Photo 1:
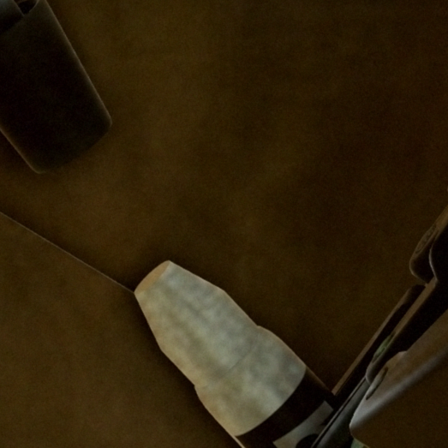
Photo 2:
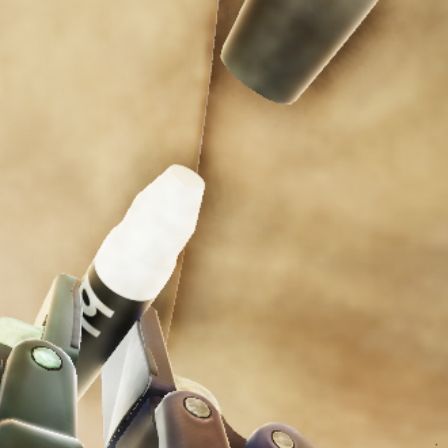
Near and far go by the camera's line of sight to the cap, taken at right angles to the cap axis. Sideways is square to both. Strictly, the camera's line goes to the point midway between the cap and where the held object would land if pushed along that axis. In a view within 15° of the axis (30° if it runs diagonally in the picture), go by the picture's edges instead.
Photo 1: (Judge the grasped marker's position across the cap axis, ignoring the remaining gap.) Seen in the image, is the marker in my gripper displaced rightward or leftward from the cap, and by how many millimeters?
Leftward, 1.4 mm

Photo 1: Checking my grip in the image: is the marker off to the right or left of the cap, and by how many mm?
Left, 1.4 mm

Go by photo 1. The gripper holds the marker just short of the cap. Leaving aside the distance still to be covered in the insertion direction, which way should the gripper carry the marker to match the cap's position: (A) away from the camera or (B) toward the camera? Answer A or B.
B

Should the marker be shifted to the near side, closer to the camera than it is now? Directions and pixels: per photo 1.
Yes

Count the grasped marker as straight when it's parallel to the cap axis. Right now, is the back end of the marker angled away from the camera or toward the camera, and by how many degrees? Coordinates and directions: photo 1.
Toward the camera, 5 degrees

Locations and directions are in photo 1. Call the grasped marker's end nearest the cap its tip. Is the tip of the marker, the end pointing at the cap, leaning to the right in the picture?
No

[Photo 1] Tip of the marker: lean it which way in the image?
Right
